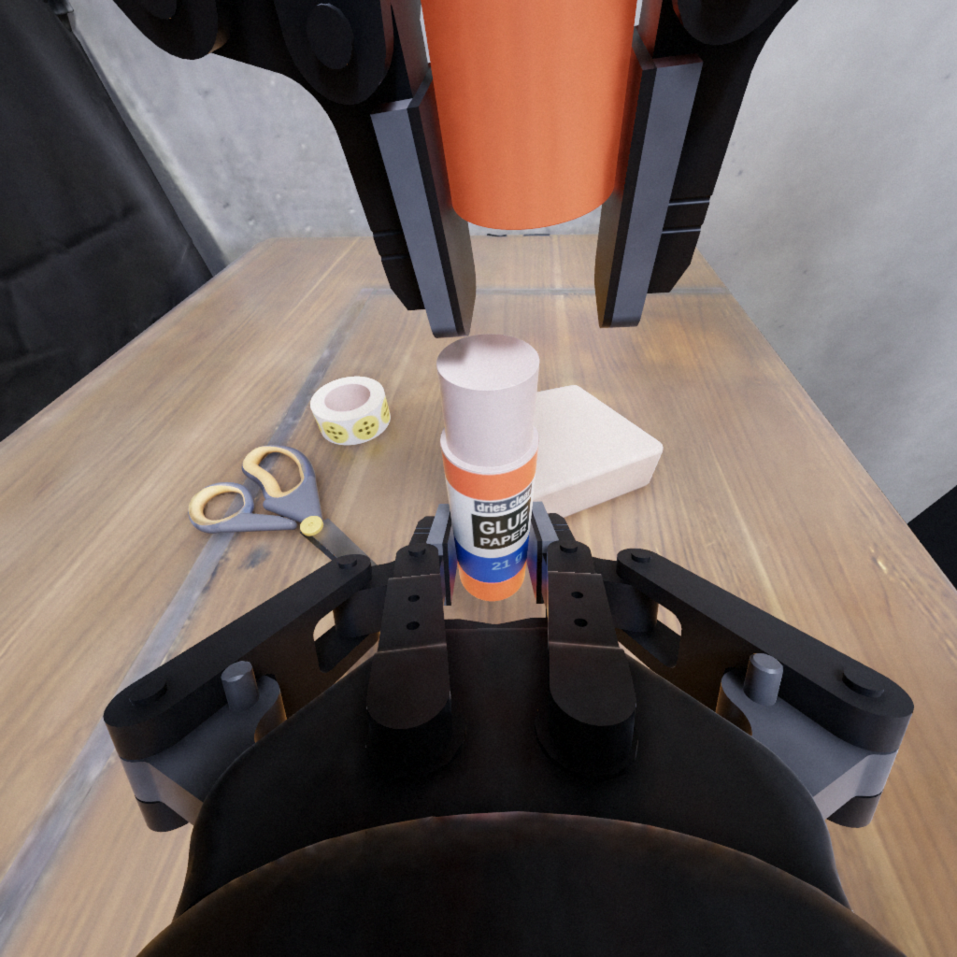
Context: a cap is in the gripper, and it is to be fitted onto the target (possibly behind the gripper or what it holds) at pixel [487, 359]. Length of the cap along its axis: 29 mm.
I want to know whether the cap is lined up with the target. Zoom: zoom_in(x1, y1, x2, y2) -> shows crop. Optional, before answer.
zoom_in(270, 0, 850, 580)
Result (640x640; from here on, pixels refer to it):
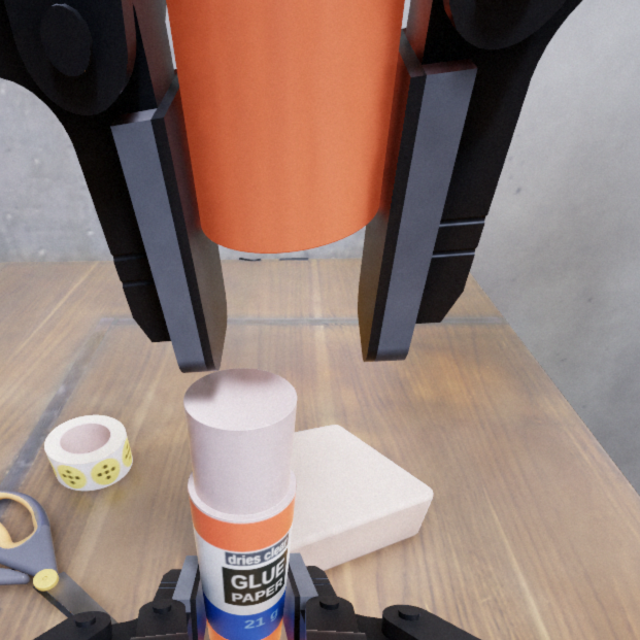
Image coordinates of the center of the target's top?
(240, 396)
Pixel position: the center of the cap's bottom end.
(287, 210)
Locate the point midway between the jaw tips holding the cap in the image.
(289, 305)
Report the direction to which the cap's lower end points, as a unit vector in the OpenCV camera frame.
[0.13, 0.56, 0.82]
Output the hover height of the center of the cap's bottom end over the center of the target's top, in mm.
32.4
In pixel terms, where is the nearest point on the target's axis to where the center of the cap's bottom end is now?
(236, 210)
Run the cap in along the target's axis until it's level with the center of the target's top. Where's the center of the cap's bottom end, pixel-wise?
(278, 397)
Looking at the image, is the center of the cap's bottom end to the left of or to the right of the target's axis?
right
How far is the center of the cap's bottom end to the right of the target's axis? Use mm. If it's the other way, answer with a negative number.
7.9
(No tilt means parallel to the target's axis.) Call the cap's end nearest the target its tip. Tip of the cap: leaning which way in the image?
Right
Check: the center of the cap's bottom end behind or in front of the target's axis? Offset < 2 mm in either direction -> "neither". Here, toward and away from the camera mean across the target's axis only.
neither
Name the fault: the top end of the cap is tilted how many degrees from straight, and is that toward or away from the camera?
8.2 degrees toward the camera
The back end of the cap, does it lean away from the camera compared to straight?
No
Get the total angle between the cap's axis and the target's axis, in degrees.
9.5
